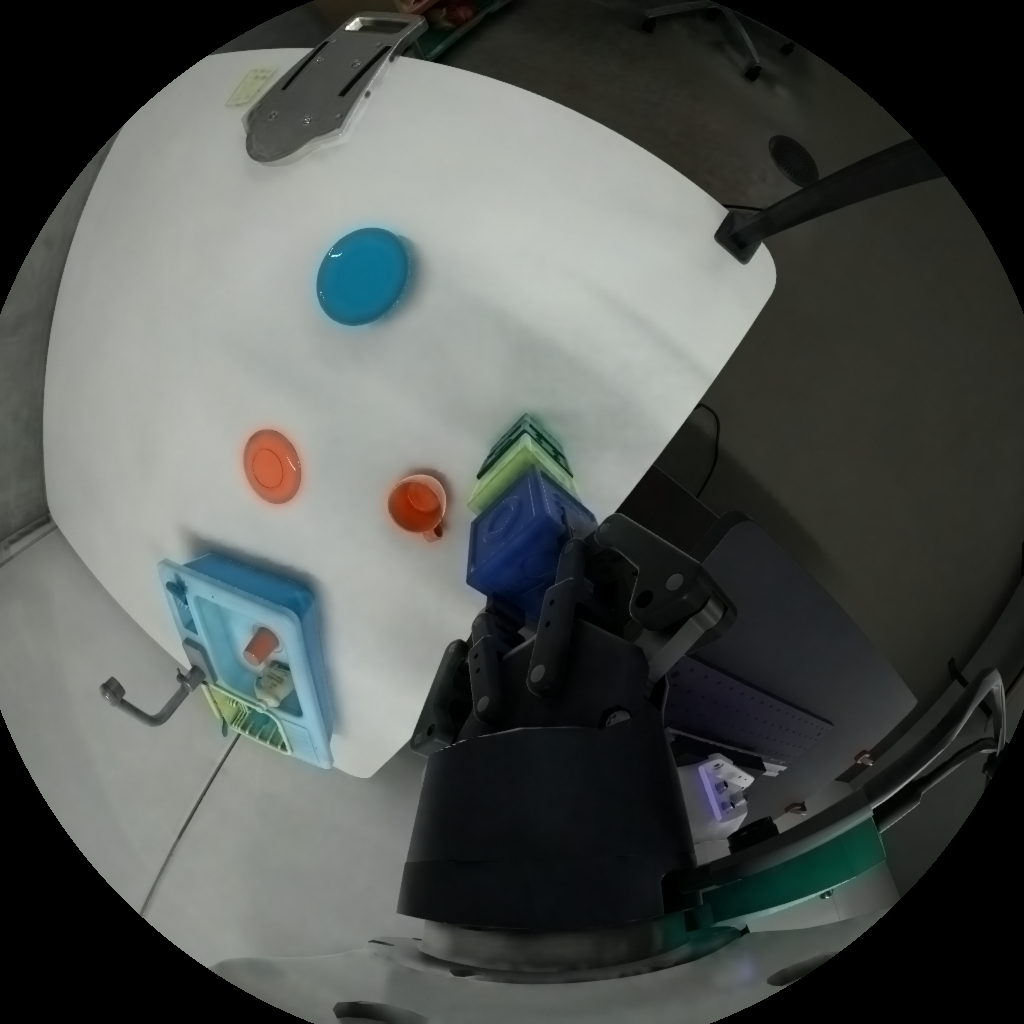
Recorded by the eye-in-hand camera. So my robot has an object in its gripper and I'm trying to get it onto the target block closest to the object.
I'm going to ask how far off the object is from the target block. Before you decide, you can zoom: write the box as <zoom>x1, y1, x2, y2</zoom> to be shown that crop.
<zoom>420, 410, 640, 630</zoom>
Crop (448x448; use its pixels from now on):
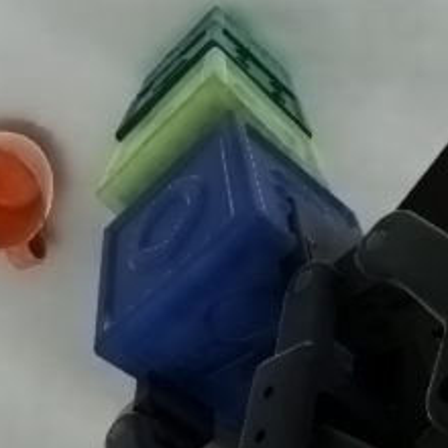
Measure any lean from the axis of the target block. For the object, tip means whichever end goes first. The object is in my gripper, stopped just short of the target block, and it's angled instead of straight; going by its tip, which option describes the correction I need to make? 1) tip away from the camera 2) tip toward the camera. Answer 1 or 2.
1
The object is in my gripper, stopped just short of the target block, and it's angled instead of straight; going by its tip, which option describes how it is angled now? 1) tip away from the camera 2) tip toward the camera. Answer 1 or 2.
2
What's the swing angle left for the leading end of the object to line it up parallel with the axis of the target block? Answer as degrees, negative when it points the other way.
-6
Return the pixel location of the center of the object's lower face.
(230, 221)
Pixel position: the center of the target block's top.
(212, 195)
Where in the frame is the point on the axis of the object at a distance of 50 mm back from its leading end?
(248, 334)
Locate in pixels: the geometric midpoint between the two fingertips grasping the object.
(243, 279)
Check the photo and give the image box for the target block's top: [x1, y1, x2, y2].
[92, 76, 333, 301]
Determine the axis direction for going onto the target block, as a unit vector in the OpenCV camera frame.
[0.05, -0.38, 0.92]
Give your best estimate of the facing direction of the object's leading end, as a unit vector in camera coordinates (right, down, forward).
[-0.04, -0.53, 0.84]
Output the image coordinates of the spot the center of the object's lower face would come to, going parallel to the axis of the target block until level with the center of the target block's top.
(230, 200)
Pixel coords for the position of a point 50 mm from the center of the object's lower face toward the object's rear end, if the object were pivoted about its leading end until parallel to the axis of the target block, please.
(230, 305)
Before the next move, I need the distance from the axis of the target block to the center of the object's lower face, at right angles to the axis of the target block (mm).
6 mm
